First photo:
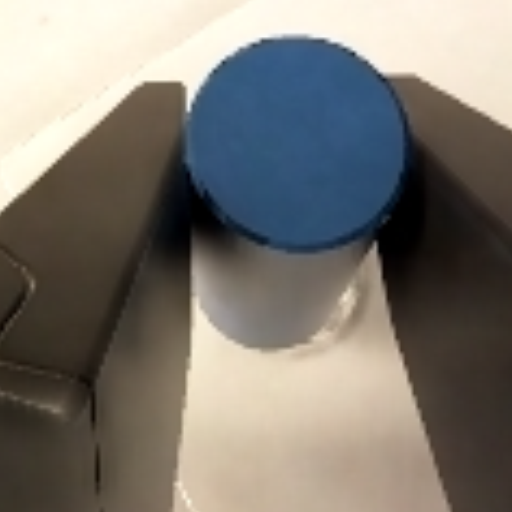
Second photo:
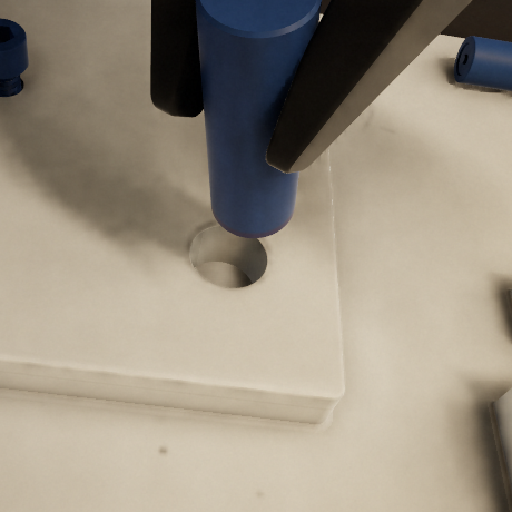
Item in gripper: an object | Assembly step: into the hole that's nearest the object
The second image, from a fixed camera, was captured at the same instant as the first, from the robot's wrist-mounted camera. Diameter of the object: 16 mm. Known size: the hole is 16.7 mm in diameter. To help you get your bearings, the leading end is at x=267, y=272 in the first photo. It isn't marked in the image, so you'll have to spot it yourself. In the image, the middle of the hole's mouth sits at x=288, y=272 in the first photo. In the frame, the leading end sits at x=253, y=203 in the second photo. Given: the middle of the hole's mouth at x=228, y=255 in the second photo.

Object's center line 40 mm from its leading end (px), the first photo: x=290, y=171
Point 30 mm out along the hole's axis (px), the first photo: x=289, y=283
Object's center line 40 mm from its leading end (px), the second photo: x=256, y=43
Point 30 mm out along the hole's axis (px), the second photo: x=256, y=155
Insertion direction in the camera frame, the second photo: [-0.15, 0.58, 0.80]
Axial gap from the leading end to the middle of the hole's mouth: 19.3 mm
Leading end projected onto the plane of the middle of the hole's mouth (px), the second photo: x=235, y=262
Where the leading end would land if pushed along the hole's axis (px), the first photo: x=269, y=266
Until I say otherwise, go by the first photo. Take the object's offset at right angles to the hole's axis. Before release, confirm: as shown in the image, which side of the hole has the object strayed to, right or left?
Left
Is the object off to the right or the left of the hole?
It's off to the left.
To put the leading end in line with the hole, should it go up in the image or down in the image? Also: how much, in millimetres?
Down, 0.7 mm
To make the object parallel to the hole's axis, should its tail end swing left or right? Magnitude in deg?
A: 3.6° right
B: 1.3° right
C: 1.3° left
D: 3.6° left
D
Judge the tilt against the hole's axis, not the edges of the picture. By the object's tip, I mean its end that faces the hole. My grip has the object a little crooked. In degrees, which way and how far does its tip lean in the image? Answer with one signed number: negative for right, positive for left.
3.6°
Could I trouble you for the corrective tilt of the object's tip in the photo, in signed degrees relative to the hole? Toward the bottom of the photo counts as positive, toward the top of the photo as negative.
-13.0°
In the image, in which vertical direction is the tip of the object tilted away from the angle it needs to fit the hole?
Down
